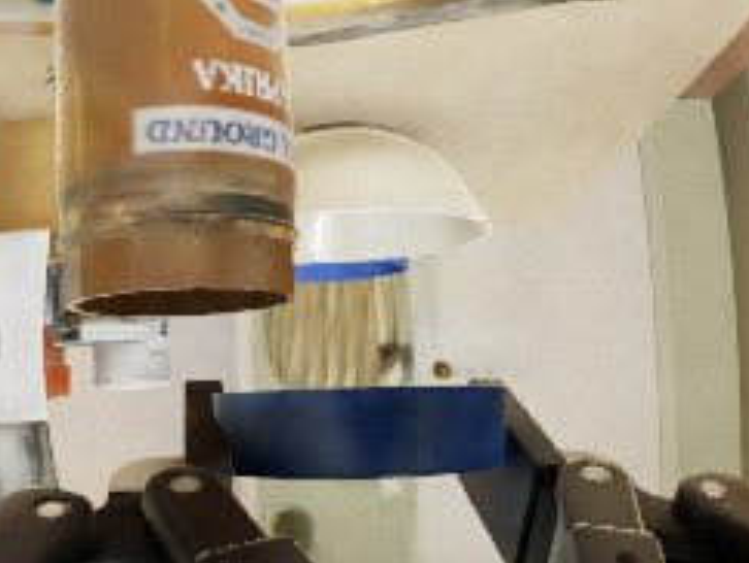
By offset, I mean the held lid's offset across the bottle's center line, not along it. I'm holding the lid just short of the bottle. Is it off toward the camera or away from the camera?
It's off toward the camera.

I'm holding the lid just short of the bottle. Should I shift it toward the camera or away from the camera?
I should shift it away from the camera.

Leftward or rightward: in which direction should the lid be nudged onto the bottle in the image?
Leftward
